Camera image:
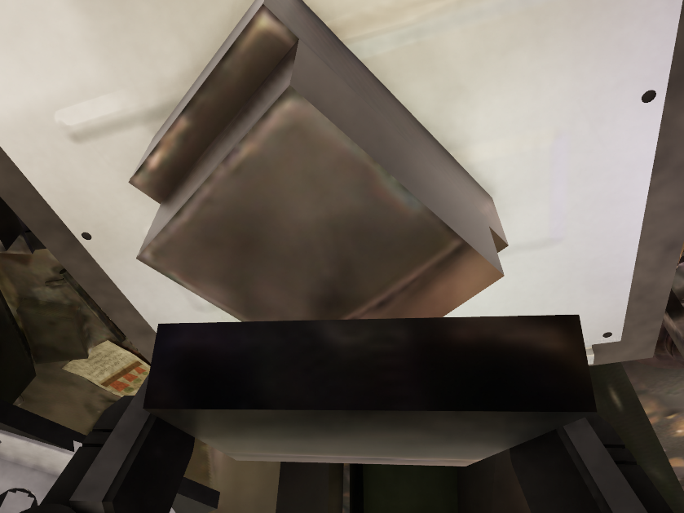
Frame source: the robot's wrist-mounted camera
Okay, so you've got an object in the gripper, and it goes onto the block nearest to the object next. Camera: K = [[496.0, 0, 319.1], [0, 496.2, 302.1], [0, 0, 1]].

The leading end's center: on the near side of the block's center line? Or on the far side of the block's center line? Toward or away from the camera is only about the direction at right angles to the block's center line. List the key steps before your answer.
Leading end at (352, 379), block at (325, 272)
Gap along the axis ≈ 41.1 mm
Pushed straight on, it lands at (351, 267)
Its miss has a component of 5.5 px to the near side
Scale that way ≈ 2.41 px/mm
Offset = 5.5 / 2.41 = 2.3 mm
=> Near side
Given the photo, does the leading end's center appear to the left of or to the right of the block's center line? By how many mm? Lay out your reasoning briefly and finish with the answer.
Leading end at (352, 379), block at (325, 272)
Gap along the axis ≈ 41.1 mm
Pushed straight on, it lands at (351, 267)
Its miss has a component of 26.5 px right
Scale that way ≈ 3.26 px/mm
Offset = 26.5 / 3.26 = 8.1 mm
=> 8.1 mm right
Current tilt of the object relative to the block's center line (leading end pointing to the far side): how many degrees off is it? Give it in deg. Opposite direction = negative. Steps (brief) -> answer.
If it were straight, the object would be seen about 55° from end-on
It's seen about 75° from end-on
Its back end leans 75 - 55 = 20° to the far side, so its leading end points to the near side
=> -20
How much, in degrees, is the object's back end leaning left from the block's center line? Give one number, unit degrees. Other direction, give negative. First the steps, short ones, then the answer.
Leading end at (352, 379)
10 mm back along its center line: (351, 420)
If it were straight, that would be at (352, 414)
The difference has a component of 0.1 px left
At about 4.23 px/mm, that's 0.1 / 4.23 = 0.0 mm
Its back end leans asin(0.0 / 10) = 0° that way
=> 0
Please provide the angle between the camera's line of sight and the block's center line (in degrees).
43
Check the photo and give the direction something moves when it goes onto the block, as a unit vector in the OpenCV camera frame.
[0.04, -0.72, 0.69]
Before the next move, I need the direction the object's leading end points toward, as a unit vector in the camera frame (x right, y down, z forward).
[0.04, -0.92, 0.40]
